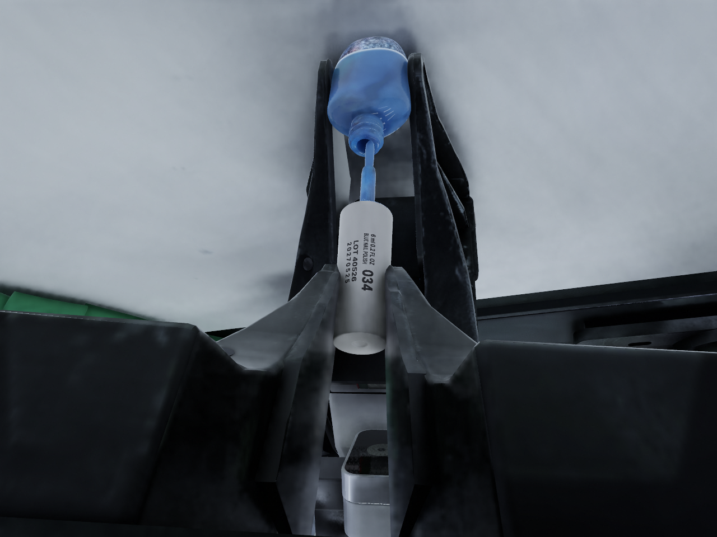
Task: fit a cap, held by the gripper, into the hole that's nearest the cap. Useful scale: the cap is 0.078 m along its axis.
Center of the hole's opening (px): [365, 146]
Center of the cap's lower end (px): [370, 141]
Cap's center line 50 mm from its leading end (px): [364, 258]
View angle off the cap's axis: 43 degrees
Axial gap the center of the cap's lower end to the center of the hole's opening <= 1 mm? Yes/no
Yes
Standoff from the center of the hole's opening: 0.2 mm
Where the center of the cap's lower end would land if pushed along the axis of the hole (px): [370, 141]
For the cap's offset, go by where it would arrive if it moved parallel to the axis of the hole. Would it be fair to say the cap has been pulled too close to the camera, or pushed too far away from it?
pulled
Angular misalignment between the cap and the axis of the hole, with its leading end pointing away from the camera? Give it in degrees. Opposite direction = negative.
-1
